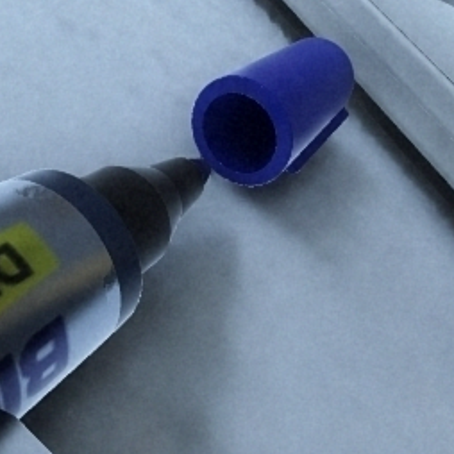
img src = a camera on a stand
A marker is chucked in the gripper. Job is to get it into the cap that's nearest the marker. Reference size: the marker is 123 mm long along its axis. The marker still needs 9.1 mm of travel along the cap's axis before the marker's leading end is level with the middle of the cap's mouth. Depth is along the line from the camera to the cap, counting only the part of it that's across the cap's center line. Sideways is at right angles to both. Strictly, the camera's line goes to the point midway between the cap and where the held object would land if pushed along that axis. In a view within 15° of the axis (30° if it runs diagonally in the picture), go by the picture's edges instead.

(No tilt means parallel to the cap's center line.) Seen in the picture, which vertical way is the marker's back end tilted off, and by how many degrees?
Up, 2.4°
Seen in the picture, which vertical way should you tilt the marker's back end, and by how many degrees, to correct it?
Down, 2.4°
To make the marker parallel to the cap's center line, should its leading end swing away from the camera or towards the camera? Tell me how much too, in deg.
7.4° towards
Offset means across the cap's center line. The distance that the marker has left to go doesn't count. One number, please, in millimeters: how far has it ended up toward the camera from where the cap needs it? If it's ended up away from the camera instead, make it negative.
-1 mm
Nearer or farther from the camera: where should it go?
nearer
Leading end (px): (206, 165)
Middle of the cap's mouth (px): (238, 134)
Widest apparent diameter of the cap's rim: 85 px
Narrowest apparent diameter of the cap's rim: 69 px
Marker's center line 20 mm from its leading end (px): (129, 214)
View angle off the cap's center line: 36.0°
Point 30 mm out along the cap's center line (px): (118, 221)
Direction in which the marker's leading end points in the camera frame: [0.47, -0.40, 0.78]
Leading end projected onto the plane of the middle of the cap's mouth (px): (235, 143)
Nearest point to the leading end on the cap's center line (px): (208, 155)
